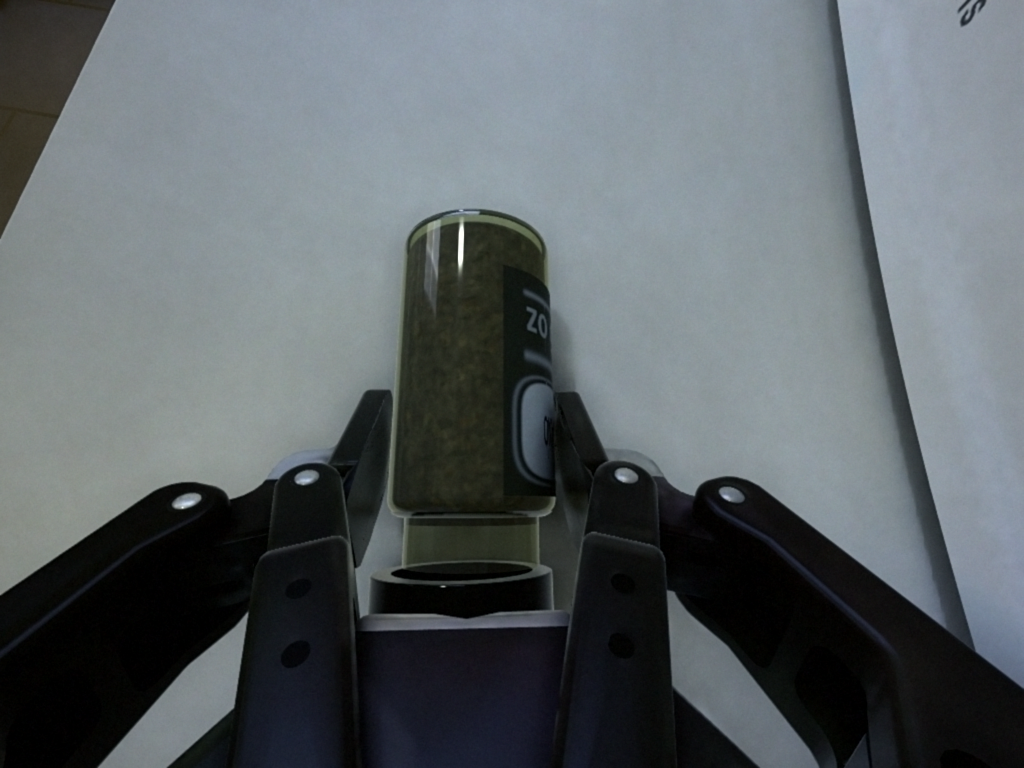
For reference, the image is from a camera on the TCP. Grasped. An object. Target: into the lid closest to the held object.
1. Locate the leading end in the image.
(471, 564)
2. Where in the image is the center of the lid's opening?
(462, 570)
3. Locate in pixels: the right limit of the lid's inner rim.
(532, 568)
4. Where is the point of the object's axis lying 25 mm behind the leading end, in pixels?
(473, 465)
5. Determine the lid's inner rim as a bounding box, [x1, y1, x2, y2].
[390, 562, 532, 581]
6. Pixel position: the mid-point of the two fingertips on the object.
(474, 416)
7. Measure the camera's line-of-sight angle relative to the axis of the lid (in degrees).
83
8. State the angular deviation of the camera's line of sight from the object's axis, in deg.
84
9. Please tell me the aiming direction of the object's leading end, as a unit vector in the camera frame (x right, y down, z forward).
[0.01, 0.96, -0.26]
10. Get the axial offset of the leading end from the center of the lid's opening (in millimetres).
1.1
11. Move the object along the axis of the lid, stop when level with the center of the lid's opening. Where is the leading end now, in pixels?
(471, 569)
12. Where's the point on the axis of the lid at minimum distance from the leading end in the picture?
(462, 565)
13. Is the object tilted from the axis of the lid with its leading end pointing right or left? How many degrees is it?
1 deg left
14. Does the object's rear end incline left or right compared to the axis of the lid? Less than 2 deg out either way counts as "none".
none
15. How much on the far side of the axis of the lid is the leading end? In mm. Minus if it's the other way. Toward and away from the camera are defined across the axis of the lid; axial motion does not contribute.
1.6
